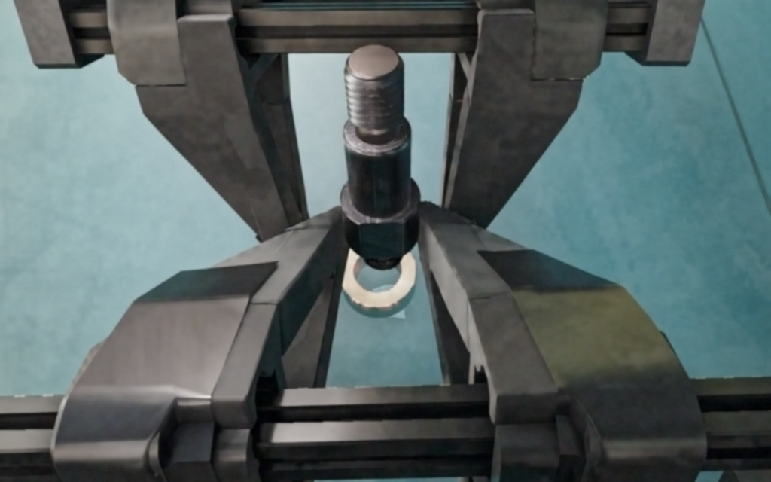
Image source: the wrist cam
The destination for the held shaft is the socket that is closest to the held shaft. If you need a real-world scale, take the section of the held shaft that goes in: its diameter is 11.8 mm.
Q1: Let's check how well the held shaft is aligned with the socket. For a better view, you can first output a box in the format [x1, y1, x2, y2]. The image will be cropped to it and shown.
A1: [290, 140, 540, 390]
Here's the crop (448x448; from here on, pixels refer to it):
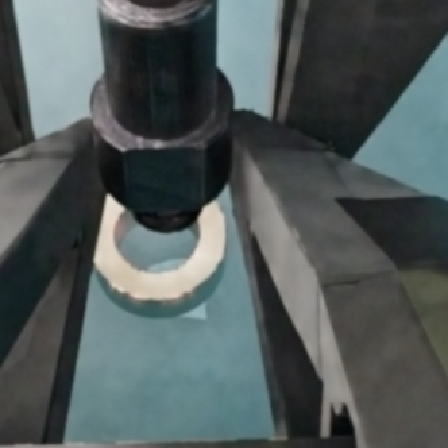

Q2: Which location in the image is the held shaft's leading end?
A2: (166, 207)

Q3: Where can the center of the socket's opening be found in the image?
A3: (157, 233)

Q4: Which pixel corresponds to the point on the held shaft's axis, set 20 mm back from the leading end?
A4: (162, 128)

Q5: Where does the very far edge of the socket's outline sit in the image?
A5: (153, 195)

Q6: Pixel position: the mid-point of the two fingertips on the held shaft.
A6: (165, 143)

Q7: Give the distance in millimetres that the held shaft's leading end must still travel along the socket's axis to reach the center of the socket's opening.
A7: 22 mm

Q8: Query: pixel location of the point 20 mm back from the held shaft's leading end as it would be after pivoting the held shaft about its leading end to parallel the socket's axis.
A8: (160, 145)

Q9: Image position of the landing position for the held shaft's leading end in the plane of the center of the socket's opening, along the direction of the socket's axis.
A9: (170, 260)

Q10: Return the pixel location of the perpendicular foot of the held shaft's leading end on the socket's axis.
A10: (150, 177)

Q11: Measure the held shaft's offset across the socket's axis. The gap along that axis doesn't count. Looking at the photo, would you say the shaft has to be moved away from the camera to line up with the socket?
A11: Yes

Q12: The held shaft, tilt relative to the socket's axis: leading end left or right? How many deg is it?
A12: 1° left

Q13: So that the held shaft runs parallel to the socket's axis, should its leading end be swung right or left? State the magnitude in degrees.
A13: 1° right

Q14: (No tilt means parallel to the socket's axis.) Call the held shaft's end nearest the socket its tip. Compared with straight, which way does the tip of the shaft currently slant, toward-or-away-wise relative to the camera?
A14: Toward the camera

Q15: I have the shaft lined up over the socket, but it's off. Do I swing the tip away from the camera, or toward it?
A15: Away from the camera.
